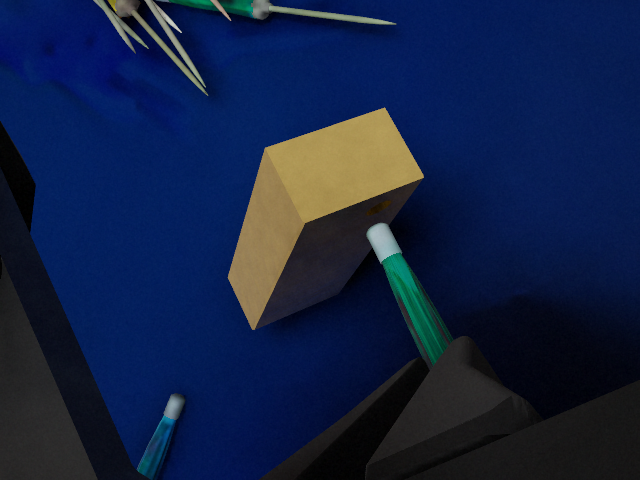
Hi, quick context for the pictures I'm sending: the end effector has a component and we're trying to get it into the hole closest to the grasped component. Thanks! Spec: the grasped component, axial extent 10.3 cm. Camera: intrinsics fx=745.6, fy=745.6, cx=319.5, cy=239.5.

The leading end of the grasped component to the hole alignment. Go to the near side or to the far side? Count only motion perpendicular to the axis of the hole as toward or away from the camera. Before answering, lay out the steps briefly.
Leading end at [374, 226], hole at [378, 208]
Gap along the axis ≈ 5.9 mm
Pushed straight in, it lands at [362, 203]
Its miss has a component of 11.1 px to the near side
Scale that way ≈ 1.15 px/mm
Offset = 11.1 / 1.15 = 9.7 mm
=> Far side

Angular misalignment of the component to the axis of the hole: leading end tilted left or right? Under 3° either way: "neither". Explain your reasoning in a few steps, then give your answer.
Leading end at [374, 226]
30 mm back along its center line: [436, 347]
If it were straight, that would be at [439, 346]
The difference has a component of 2.7 px left
At about 4.7 px/mm, that's 2.7 / 4.7 = 0.6 mm
Its tail end leans asin(0.6 / 30) = 1° that way, so its leading end points right
=> neither

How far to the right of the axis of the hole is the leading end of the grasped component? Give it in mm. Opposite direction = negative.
-2.7

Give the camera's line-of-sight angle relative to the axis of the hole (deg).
75°

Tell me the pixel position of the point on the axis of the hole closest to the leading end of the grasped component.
[390, 229]
